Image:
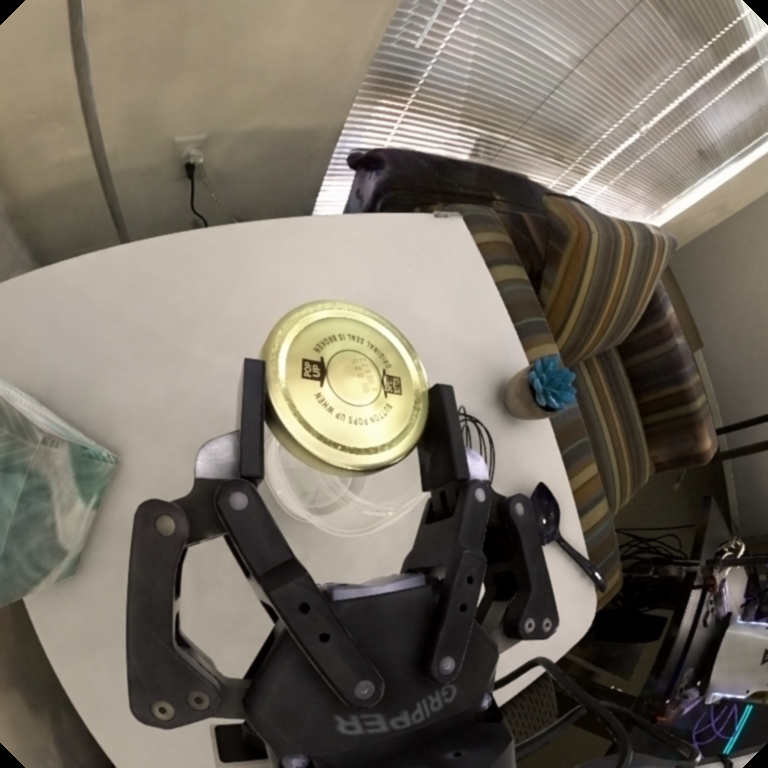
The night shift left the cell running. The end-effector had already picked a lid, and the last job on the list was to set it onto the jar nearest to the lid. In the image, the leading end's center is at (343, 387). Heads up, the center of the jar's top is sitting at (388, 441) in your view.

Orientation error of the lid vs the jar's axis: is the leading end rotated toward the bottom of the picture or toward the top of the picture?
Down
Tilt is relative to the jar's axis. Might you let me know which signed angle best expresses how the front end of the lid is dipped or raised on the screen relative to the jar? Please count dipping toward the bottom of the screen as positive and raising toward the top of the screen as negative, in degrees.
+7.8°
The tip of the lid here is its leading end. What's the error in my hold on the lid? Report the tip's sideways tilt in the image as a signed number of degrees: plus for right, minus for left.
-8.8°
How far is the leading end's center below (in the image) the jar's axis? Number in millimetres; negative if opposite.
-16.8
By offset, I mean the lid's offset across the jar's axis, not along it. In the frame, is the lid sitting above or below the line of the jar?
Above
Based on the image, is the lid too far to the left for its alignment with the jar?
Yes
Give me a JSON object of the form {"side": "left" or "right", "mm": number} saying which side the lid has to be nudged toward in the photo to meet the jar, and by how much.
{"side": "right", "mm": 23.3}
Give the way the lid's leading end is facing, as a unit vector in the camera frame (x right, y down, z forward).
[-0.50, 0.39, 0.77]
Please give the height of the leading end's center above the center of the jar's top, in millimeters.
13.5 mm
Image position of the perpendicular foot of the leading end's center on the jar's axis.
(402, 436)
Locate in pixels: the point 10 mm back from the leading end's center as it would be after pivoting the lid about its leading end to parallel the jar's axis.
(351, 379)
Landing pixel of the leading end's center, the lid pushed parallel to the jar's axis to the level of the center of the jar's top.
(334, 396)
